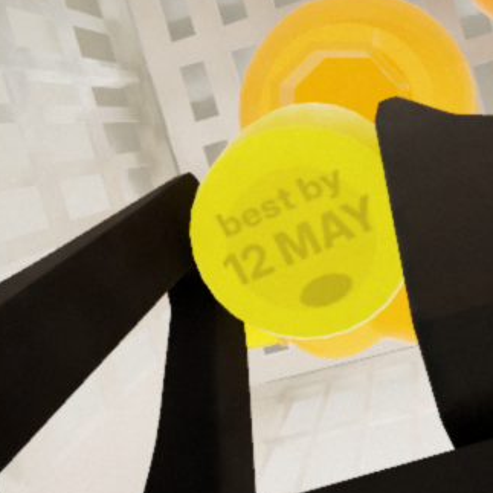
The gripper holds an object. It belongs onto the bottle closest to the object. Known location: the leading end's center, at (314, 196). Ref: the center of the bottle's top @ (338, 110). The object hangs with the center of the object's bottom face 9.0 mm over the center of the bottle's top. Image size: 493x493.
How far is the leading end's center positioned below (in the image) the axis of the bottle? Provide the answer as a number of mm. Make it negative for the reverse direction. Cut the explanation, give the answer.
13
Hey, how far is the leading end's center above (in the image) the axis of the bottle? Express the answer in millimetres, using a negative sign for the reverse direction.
-13
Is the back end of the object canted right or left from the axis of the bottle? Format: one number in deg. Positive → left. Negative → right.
-3
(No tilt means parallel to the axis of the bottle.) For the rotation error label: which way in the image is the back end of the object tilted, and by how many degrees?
Right, 3°
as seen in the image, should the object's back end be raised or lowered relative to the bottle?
it should be raised.
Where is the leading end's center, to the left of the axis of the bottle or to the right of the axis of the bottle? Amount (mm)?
3 mm left
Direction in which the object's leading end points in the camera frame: [0.08, -0.25, 0.97]
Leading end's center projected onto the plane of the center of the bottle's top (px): (321, 190)
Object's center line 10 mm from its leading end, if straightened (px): (303, 204)
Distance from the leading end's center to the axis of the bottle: 13 mm
